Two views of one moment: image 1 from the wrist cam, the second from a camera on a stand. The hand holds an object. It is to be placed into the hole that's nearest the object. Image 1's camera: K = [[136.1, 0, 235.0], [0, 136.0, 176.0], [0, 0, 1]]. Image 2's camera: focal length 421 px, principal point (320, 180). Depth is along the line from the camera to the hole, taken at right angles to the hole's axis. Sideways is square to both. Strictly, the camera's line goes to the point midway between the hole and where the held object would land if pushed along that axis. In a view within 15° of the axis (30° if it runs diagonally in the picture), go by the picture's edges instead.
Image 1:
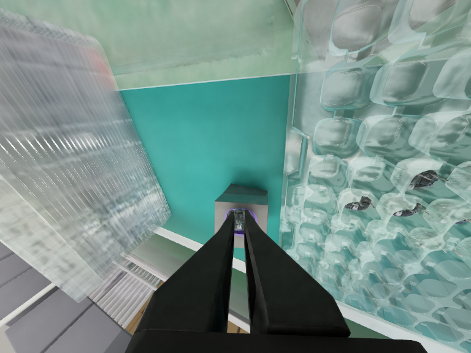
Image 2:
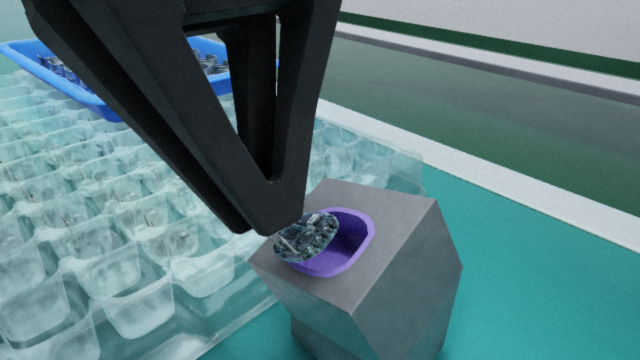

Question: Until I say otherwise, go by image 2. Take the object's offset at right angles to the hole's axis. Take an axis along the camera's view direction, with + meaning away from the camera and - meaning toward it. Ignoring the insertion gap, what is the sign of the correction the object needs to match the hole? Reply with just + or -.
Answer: +
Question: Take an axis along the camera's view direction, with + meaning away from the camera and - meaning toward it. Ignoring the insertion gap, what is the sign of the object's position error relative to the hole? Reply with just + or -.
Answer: -
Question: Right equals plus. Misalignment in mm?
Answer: -6 mm
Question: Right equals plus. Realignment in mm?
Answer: 6 mm
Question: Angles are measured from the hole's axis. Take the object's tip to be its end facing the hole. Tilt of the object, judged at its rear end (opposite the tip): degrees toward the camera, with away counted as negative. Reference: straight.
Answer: -6°
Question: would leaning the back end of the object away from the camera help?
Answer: no
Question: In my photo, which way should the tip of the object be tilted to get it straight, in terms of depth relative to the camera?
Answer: Away from the camera
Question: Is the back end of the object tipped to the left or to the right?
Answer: left
